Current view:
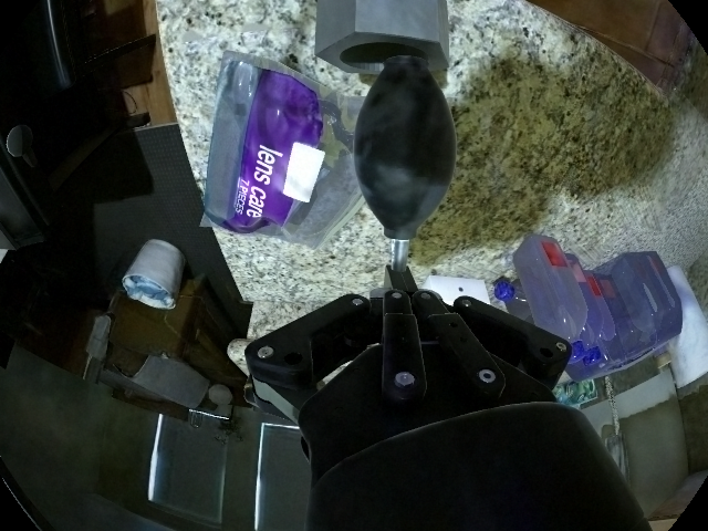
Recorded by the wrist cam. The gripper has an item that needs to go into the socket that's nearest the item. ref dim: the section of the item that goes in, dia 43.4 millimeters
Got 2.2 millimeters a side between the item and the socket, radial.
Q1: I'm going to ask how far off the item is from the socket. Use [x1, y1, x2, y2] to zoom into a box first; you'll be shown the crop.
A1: [210, 0, 570, 360]
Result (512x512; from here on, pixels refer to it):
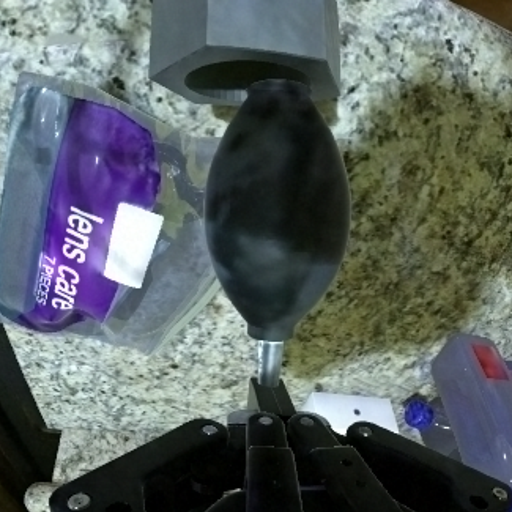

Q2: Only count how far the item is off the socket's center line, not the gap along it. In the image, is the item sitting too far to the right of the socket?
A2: Yes

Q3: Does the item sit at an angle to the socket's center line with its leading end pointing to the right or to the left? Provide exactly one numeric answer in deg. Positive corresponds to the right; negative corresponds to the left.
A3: -1

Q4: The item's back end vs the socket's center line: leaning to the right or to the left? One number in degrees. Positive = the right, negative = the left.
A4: 1

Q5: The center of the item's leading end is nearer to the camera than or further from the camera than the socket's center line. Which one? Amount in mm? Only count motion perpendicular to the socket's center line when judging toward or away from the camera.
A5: Nearer, 2.6 mm
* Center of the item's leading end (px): [279, 89]
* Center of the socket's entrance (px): [248, 83]
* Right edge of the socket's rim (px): [312, 87]
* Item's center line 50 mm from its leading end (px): [278, 217]
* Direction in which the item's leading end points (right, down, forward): [0.01, -0.93, -0.36]
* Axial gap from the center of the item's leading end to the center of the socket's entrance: 2.8 mm
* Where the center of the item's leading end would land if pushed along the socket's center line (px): [279, 82]
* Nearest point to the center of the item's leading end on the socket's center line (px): [248, 90]
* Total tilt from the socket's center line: 1°
